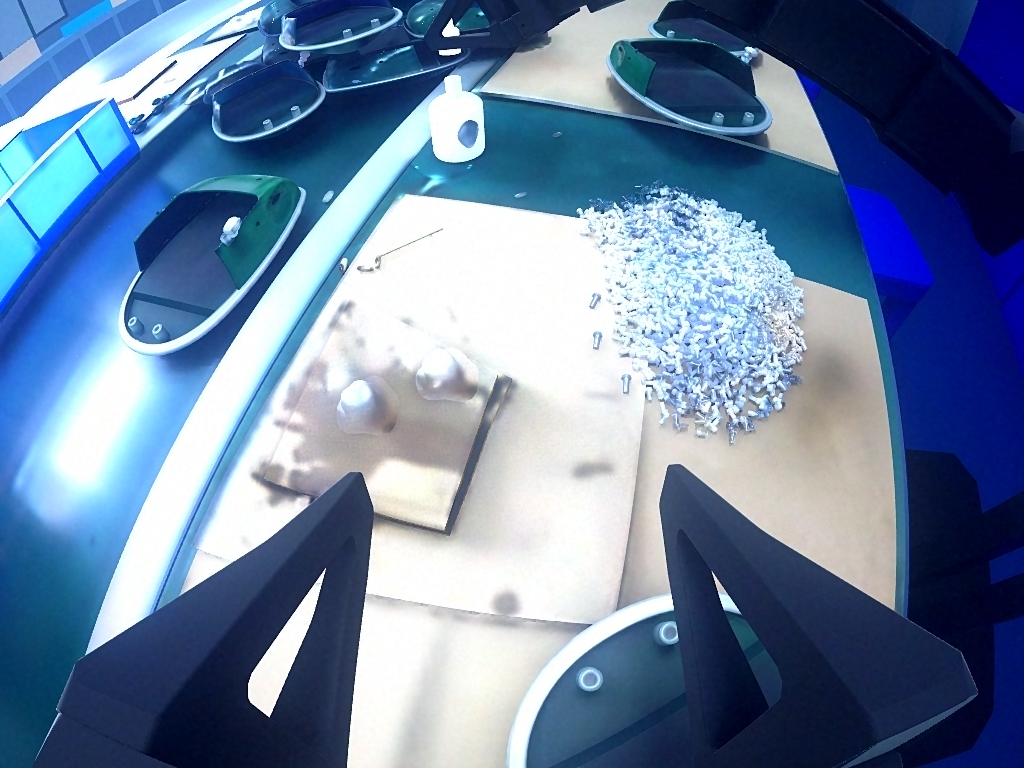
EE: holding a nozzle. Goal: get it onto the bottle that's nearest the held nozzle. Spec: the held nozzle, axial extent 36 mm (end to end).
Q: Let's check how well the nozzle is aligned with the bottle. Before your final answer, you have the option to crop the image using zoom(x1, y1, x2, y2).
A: zoom(400, 0, 500, 100)
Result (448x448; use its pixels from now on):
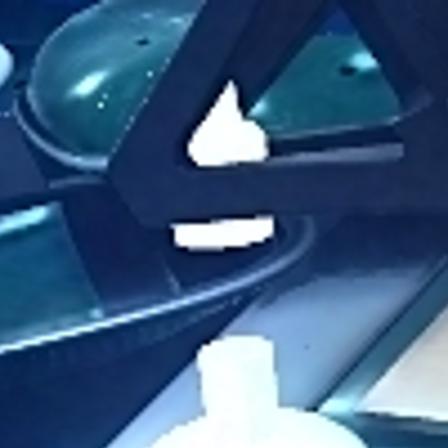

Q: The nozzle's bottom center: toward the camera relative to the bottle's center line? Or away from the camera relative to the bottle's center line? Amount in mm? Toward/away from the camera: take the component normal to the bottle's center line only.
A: Can't tell exactly from this view: somewhere between 1.0 mm toward and 9.0 mm away. A closer look or another angle would help.

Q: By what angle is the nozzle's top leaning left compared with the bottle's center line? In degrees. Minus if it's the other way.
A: -1

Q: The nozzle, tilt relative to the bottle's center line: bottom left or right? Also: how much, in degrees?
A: left, 1 deg
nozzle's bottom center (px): (223, 235)
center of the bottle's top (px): (234, 349)
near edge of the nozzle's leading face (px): (224, 246)
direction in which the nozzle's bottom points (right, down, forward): [0.02, 0.59, 0.81]
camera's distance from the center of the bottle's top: 42.1 cm

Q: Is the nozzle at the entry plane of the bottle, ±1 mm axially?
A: no
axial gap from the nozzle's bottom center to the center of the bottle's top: 22.4 mm
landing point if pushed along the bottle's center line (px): (236, 344)
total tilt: 5 deg
